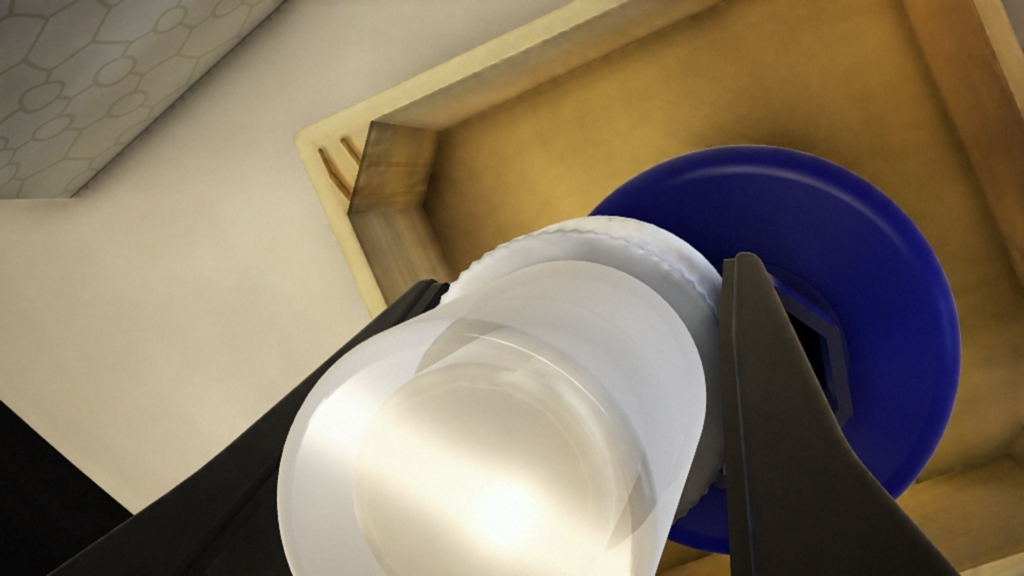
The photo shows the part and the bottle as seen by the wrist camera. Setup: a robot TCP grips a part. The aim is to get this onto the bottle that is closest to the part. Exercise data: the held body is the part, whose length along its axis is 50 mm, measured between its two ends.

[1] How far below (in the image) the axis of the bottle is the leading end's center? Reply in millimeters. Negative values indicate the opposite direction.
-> -4

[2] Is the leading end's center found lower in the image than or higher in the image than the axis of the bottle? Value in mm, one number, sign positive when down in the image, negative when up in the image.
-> -4

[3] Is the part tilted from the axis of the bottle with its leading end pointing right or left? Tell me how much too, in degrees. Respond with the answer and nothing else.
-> right, 3°

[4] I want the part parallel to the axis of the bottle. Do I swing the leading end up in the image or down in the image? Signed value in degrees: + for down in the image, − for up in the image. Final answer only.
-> 1

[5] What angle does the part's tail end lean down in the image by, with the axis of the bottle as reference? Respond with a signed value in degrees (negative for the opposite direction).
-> 1

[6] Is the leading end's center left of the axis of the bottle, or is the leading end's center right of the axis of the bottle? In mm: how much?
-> left, 14 mm

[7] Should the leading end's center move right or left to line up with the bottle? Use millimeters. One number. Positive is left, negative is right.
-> -14
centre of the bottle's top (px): (744, 387)
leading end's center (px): (603, 358)
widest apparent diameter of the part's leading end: 287 px
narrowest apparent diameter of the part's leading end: 276 px
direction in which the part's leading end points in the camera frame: [0.24, -0.11, 0.97]
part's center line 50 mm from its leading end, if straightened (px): (504, 511)
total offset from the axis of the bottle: 14 mm
